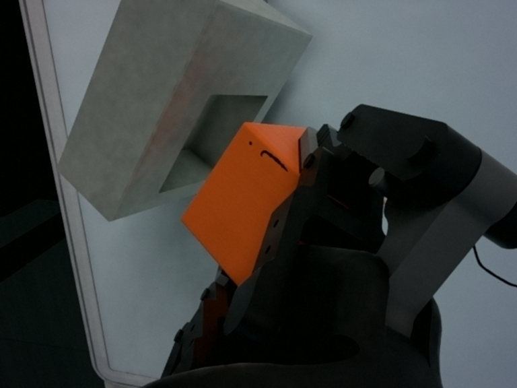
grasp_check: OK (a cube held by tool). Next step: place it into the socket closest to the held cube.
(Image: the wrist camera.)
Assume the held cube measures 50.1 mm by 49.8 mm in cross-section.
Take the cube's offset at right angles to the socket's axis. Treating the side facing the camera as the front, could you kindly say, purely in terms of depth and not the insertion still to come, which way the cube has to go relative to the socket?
Toward the back

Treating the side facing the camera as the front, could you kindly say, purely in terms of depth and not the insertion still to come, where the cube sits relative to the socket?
In front of it

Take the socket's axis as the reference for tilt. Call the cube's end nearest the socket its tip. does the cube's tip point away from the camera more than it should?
yes

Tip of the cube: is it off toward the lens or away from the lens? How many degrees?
Away from the lens, 5°

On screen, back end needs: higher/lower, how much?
Higher, 5°

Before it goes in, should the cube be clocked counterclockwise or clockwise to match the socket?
counterclockwise

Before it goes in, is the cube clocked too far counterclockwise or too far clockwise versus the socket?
clockwise

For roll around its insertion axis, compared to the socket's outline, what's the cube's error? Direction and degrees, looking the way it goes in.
Clockwise 2°
